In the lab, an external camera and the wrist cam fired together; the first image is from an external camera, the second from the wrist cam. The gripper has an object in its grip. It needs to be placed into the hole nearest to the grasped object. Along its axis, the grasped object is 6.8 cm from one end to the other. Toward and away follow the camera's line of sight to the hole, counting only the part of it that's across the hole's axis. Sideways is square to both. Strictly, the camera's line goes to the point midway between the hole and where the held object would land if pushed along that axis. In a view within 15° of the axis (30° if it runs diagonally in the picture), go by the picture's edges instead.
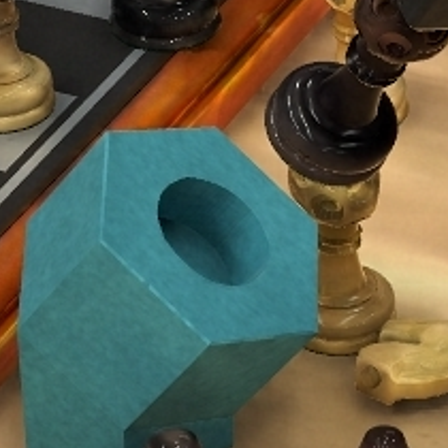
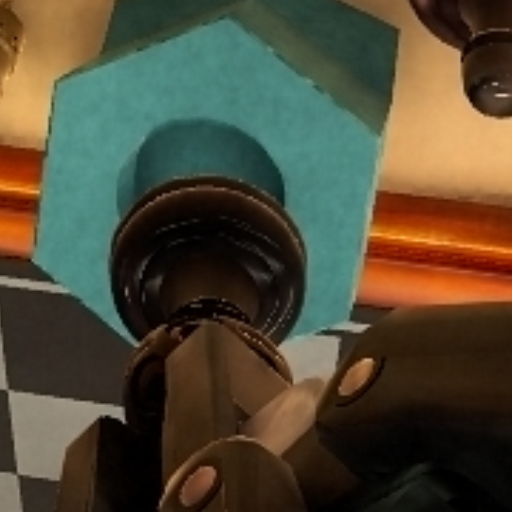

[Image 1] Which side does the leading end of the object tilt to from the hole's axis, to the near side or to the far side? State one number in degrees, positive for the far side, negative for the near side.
+10
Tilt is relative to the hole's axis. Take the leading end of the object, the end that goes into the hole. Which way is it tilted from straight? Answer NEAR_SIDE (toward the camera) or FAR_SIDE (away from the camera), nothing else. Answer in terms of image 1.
FAR_SIDE
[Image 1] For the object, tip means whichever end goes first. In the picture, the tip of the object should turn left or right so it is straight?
left
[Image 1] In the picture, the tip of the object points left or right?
right
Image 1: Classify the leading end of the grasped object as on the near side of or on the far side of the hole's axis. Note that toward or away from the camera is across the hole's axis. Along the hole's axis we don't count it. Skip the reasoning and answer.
near side
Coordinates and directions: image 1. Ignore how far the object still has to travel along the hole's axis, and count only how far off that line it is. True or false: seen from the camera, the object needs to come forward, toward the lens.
False
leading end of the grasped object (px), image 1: [324, 133]
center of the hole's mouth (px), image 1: [213, 231]
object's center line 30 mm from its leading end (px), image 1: [380, 50]
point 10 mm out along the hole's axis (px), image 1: [237, 206]
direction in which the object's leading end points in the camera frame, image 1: [-0.40, 0.56, 0.73]
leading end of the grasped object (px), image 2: [207, 263]
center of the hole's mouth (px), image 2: [199, 201]
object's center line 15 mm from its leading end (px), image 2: [207, 307]
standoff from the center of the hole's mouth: 48 mm
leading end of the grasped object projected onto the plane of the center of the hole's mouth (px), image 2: [251, 195]
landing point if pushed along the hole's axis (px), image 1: [205, 257]
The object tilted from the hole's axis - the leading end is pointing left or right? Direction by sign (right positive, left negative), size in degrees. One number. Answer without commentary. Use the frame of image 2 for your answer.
-9
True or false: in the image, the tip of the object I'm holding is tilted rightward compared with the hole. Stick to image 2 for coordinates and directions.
False
